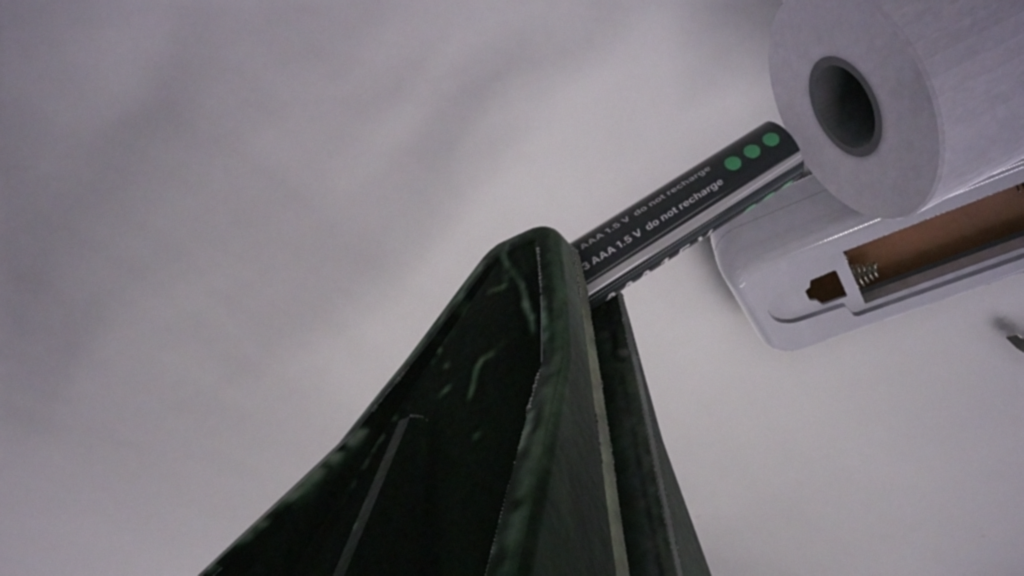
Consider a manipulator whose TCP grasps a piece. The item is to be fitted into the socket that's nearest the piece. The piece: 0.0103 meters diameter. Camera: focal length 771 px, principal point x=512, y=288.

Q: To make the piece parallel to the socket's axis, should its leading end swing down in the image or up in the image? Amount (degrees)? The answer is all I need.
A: 5.3° down
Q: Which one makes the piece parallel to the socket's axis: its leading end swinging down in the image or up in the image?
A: Down
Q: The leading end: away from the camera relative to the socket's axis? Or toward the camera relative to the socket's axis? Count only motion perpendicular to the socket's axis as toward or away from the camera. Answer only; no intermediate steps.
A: Toward
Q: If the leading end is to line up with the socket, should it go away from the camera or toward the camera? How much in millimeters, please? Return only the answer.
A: 2.2 mm away
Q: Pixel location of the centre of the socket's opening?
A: x=843, y=107
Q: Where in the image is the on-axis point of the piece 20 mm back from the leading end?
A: x=677, y=214
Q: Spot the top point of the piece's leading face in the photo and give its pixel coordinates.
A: x=766, y=120
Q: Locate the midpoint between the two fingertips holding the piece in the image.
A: x=497, y=302
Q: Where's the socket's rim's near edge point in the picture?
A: x=868, y=94
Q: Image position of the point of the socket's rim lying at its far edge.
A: x=821, y=118
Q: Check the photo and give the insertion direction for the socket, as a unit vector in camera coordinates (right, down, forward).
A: [0.89, -0.45, 0.09]
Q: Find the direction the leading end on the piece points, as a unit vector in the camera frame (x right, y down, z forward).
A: [0.84, -0.53, 0.11]
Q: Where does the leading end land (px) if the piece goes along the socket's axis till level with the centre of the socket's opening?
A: x=855, y=112
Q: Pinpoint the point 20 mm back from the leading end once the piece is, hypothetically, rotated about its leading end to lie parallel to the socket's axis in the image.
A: x=671, y=204
